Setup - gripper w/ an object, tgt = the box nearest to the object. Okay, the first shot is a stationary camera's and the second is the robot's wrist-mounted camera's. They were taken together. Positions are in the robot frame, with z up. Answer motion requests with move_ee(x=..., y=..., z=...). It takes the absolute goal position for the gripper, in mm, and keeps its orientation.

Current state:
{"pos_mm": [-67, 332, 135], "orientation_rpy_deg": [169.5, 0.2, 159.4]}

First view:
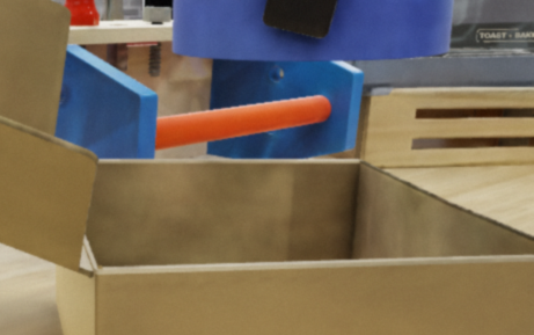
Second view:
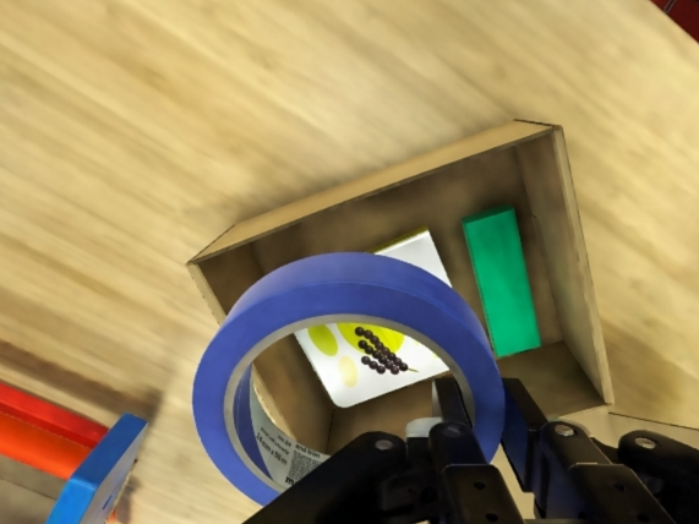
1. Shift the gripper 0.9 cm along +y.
move_ee(x=-67, y=341, z=135)
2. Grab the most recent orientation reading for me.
[169.5, 0.2, 159.4]
